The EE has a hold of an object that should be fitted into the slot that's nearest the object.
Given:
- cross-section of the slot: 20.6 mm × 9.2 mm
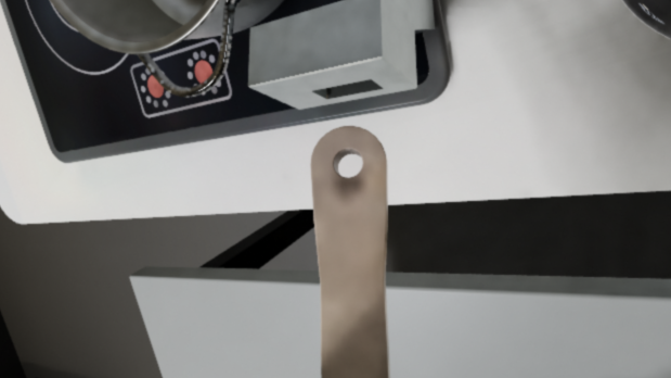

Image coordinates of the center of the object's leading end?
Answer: [349, 129]
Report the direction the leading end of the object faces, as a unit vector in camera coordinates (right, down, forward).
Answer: [-0.03, -0.98, 0.20]
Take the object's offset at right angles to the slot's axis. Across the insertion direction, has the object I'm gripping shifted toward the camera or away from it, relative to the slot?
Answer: It has shifted toward the camera.
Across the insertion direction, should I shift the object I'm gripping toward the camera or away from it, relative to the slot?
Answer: I should shift it away from the camera.
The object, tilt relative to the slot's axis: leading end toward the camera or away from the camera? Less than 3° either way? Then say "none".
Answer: none
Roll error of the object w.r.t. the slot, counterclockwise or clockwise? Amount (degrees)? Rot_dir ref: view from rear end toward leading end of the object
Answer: Clockwise, 21°
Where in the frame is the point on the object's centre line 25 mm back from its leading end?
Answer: [351, 226]
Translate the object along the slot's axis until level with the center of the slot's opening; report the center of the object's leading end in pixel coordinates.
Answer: [348, 67]
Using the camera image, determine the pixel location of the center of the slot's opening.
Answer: [347, 89]
